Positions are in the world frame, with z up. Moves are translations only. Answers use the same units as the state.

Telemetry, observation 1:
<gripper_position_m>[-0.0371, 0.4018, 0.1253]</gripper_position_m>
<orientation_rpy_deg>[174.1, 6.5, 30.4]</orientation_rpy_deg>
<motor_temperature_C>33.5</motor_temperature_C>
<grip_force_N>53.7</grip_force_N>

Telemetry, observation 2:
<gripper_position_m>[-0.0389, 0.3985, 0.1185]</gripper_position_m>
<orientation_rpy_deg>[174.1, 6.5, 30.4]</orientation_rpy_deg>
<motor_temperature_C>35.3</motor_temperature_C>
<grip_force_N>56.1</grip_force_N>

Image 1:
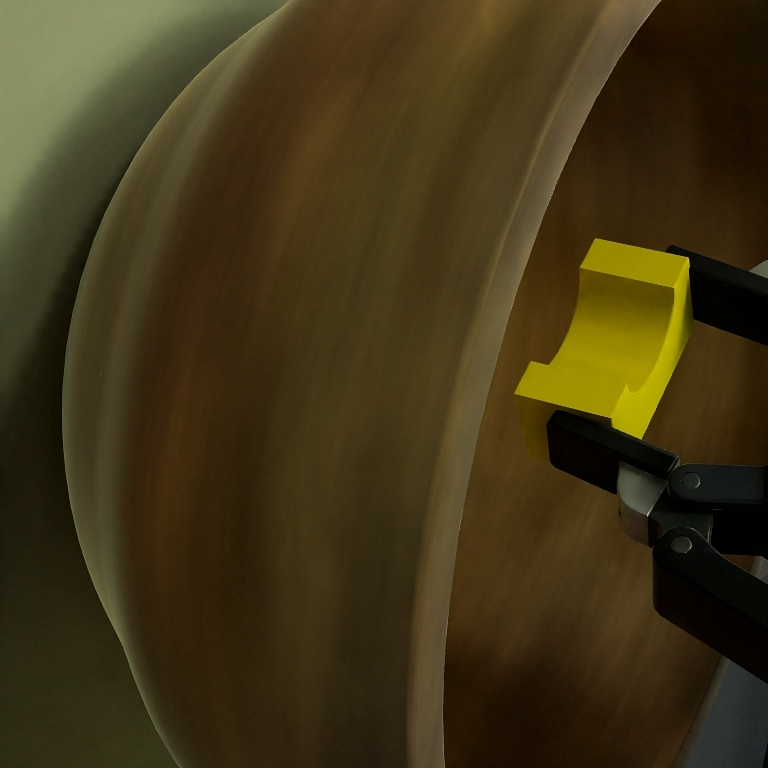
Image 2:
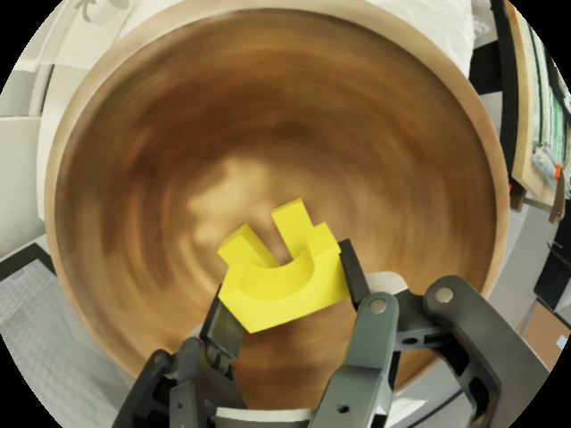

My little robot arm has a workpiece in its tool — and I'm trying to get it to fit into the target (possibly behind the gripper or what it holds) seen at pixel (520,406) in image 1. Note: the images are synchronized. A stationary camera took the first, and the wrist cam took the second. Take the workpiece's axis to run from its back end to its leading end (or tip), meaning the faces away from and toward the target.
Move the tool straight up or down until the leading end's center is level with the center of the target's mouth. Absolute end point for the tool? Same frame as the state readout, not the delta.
[-0.0389, 0.3985, 0.1113]
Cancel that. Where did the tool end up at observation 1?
[-0.0371, 0.4018, 0.1253]
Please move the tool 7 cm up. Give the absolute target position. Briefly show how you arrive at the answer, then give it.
Now at [-0.0389, 0.3985, 0.1185]
Move by [0.0000, 0.0000, 0.0700]
x: -0.0389 + 0.0000 = -0.0389
y: 0.3985 + 0.0000 = 0.3985
z: 0.1185 + 0.0700 = 0.1885
So: [-0.0389, 0.3985, 0.1885]
